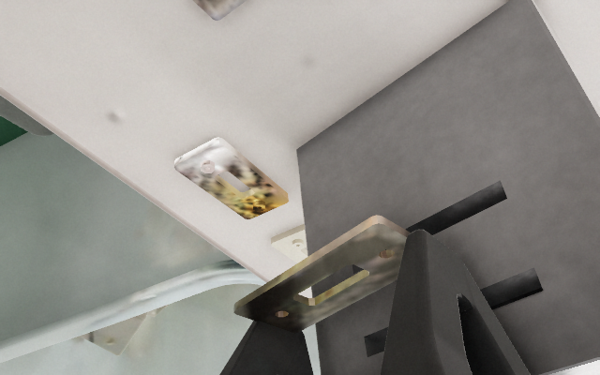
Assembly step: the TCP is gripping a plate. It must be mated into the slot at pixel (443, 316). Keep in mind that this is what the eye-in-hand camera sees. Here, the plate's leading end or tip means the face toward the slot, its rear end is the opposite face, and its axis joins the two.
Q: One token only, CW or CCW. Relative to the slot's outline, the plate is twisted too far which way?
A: CCW

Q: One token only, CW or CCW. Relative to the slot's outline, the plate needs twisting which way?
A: CW

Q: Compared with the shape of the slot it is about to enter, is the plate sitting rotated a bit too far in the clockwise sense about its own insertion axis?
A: No

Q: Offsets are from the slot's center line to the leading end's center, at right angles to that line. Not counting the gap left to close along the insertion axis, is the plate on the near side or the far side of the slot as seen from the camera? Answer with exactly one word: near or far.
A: far

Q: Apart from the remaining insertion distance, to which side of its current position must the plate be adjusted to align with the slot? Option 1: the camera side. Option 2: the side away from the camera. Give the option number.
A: 1

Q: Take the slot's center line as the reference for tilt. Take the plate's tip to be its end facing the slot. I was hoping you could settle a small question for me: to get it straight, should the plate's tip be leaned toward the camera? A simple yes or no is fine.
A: No

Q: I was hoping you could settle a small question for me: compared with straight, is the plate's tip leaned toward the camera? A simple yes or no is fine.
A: Yes

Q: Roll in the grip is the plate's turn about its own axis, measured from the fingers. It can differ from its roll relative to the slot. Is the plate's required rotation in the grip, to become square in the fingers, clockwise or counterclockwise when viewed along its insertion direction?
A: Clockwise
